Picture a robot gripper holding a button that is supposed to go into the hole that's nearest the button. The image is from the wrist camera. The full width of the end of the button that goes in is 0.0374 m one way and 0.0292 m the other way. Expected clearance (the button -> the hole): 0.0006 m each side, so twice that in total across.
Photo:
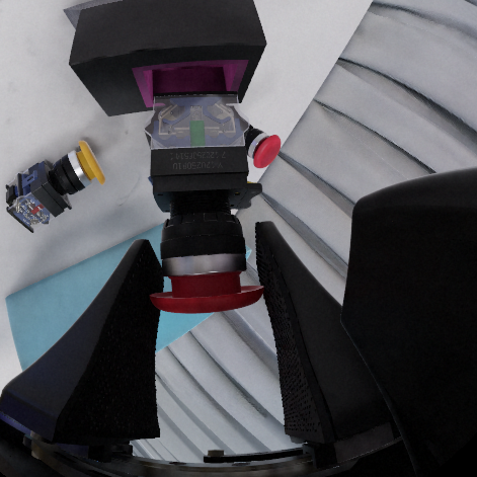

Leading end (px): (195, 113)
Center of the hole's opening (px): (190, 85)
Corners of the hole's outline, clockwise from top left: (142, 71), (238, 64), (227, 97), (153, 104)
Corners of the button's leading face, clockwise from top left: (152, 93), (238, 91), (229, 131), (161, 133)
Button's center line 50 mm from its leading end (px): (201, 231)
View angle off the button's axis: 53°
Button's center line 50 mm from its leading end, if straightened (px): (208, 232)
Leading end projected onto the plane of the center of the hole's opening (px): (192, 84)
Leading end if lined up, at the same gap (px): (193, 114)
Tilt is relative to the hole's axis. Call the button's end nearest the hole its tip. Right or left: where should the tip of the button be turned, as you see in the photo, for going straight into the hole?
left
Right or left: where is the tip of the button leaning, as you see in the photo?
right
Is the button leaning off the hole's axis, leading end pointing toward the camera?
No
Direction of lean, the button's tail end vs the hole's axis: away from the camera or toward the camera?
Toward
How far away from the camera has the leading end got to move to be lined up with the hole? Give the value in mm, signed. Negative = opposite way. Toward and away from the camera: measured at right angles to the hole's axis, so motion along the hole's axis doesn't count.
1
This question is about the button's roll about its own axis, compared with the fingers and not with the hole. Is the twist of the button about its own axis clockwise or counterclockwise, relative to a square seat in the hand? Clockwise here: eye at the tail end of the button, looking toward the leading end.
Clockwise
